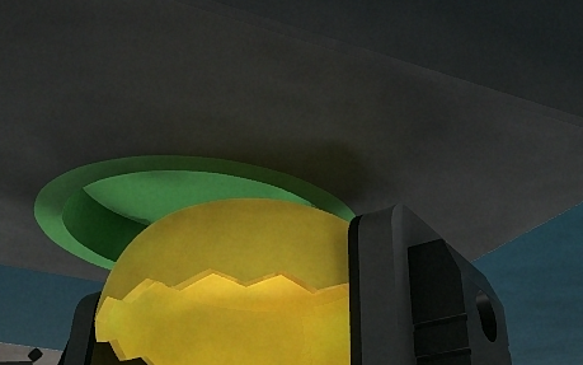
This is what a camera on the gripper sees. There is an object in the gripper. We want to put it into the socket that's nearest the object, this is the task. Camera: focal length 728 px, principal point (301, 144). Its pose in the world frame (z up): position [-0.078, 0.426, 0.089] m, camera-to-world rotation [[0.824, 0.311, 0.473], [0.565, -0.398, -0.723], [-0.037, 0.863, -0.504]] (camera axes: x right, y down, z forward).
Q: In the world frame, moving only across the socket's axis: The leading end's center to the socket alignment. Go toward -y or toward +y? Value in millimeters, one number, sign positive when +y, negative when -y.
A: -19.6
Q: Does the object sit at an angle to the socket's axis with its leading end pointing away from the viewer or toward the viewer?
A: Away
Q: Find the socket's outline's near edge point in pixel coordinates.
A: (202, 171)
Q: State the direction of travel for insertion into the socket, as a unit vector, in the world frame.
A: [0.00, 0.00, -1.00]
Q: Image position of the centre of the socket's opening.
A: (201, 234)
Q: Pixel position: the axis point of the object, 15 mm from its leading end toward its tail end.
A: (254, 329)
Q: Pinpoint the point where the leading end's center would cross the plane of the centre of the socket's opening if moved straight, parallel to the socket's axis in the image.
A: (261, 201)
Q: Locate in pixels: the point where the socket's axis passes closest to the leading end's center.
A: (197, 272)
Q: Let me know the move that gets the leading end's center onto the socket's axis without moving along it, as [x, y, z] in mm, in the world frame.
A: [-1.3, -19.6, 0.0]
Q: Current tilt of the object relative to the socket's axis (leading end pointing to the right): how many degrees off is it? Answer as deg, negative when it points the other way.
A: -1
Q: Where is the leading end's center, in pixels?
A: (258, 241)
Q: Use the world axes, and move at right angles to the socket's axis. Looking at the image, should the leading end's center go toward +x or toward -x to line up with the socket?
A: -x
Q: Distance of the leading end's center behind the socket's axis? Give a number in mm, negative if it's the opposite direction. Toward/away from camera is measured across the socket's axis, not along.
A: -16.8
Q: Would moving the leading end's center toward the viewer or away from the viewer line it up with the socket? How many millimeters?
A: Away, 16.8 mm
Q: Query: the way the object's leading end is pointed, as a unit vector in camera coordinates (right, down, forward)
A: [0.02, -0.83, 0.56]
